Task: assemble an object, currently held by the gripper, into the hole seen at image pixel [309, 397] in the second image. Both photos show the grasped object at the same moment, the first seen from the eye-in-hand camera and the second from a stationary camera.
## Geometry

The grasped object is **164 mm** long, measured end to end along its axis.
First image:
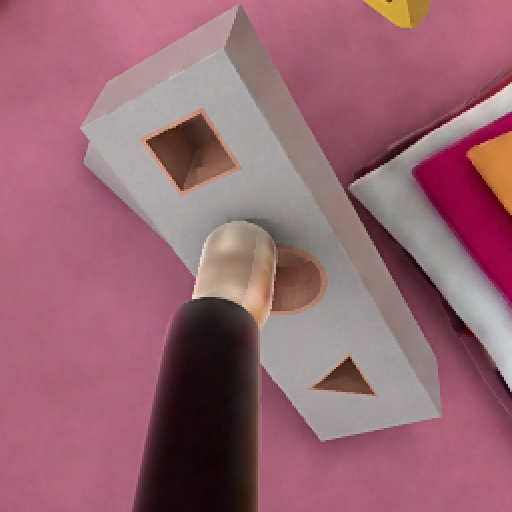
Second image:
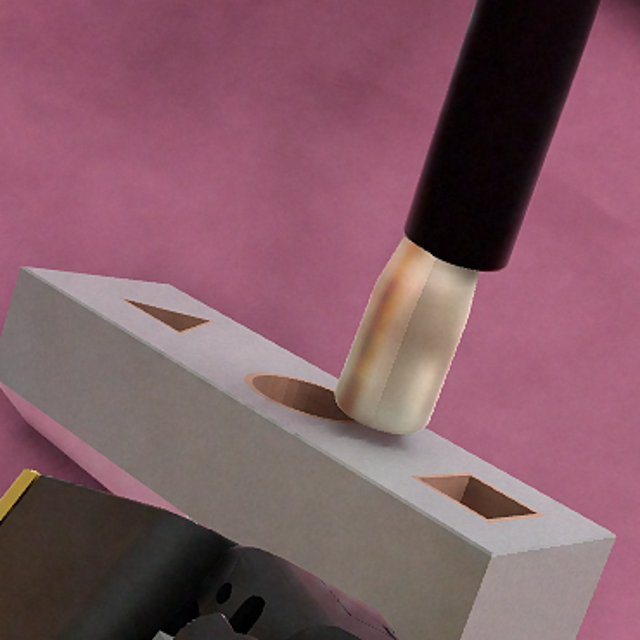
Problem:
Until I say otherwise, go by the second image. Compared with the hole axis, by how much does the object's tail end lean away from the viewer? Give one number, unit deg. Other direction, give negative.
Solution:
-13

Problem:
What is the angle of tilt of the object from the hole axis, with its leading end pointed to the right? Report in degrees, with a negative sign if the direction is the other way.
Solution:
1

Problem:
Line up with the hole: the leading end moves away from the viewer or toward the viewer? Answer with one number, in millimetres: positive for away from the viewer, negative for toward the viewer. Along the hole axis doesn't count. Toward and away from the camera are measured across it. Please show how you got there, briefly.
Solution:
The second image: leading end at (380, 411), hole at (309, 397)
The first image: leading end at (239, 252), hole at (277, 281)
Let g be the gap along the axis, d the offset away from the second image's camera, and s the offset to the right in the second image
s ≈ 17.0 mm
In the second image it looks 2.1 mm out along the axis: 0.97 g + 0.25 d - 0.01 s = 2.1
In the first image it looks -7.6 mm out along the axis: 0.66 g + 0.72 d - 0.23 s = -7.6
Solving: g = 4.8 mm, d = -9.5 mm
Final answer: 9.5
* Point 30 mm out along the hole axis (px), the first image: (268, 345)
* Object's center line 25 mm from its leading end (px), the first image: (236, 292)
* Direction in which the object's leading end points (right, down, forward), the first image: [0.10, -0.54, 0.83]
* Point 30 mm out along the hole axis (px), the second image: (348, 281)
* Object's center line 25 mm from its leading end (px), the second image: (412, 317)
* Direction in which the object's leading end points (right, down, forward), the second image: [-0.32, 0.86, 0.41]
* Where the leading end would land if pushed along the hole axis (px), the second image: (373, 430)
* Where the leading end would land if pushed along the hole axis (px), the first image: (241, 243)

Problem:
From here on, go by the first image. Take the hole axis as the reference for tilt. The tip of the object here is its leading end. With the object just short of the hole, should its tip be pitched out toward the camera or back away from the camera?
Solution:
Out toward the camera

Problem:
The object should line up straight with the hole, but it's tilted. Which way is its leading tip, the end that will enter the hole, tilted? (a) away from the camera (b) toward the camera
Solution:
a

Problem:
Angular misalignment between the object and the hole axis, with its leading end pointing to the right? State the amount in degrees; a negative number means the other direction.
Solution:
-4
